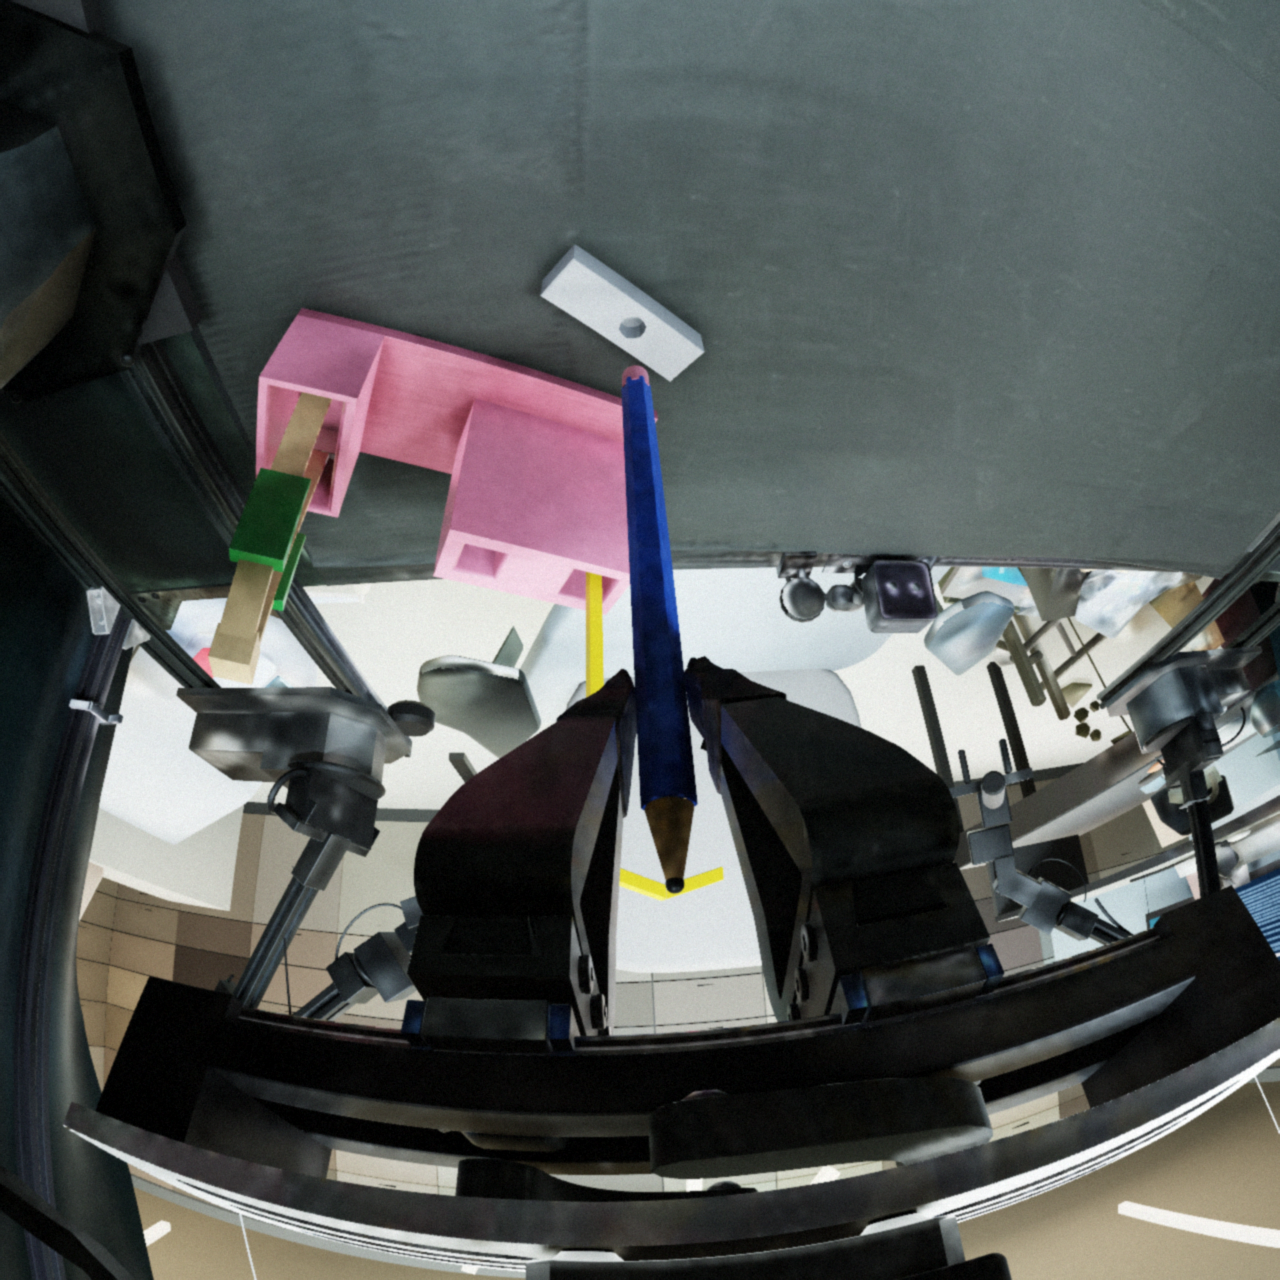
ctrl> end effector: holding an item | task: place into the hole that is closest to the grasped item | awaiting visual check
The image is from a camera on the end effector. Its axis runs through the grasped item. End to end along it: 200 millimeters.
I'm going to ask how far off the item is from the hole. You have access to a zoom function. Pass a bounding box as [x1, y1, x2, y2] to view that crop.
[560, 280, 740, 460]
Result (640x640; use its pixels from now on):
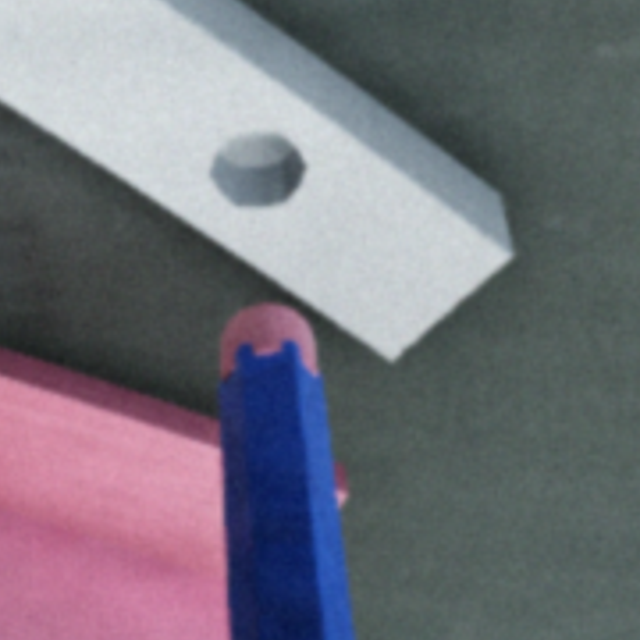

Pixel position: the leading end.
[266, 341]

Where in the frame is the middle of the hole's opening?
[258, 170]

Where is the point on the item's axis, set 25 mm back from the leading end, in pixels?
[275, 444]

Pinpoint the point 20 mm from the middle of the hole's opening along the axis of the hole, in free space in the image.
[264, 257]

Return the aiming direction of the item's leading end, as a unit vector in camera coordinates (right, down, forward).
[-0.04, -0.76, 0.65]

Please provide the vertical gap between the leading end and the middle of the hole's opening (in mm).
33.6

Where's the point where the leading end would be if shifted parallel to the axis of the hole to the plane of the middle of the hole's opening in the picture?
[255, 188]

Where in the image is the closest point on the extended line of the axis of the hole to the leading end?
[269, 322]

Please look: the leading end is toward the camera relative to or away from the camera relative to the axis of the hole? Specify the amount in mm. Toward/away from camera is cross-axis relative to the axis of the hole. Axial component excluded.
2.6 mm away

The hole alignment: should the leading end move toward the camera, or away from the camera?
Toward

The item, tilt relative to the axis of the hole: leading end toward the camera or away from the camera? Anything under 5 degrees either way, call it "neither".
Away

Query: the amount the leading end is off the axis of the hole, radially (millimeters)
2.7
